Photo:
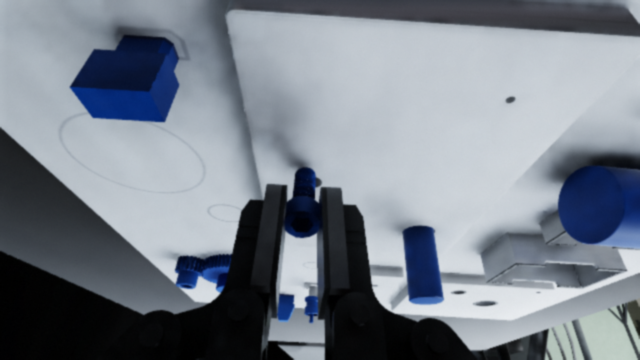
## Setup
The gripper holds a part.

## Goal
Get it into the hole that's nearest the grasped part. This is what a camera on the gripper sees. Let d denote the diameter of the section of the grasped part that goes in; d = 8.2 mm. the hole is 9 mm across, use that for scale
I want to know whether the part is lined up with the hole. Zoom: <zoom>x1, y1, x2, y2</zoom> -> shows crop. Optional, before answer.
<zoom>240, 120, 380, 260</zoom>
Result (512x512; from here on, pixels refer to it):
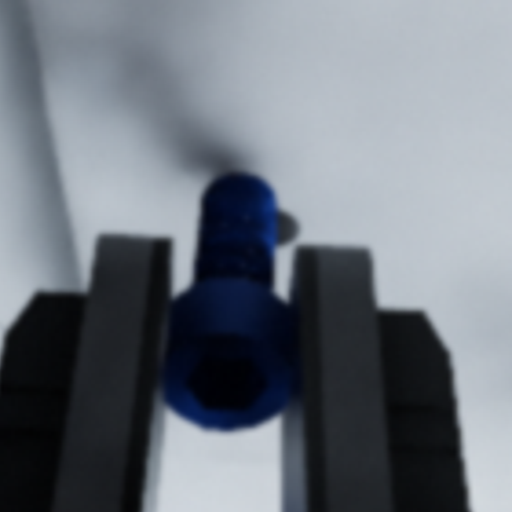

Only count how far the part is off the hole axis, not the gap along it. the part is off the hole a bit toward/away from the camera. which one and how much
toward, 9.6 mm

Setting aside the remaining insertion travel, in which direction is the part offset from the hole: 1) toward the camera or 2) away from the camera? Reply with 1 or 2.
1
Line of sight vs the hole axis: 58°
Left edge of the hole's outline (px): [221, 225]

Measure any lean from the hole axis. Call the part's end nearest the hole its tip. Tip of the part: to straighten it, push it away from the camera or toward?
Toward
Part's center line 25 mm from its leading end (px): [227, 362]
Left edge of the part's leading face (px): [200, 199]
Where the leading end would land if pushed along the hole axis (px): [241, 180]
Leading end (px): [239, 201]

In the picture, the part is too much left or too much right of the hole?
Too much left

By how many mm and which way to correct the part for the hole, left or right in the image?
2.6 mm right
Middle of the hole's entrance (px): [260, 228]
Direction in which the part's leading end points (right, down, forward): [0.01, -0.61, 0.79]
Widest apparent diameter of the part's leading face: 77 px
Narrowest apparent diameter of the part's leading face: 60 px
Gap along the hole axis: 2.9 mm
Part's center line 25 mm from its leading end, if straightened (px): [221, 413]
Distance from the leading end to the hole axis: 10.0 mm
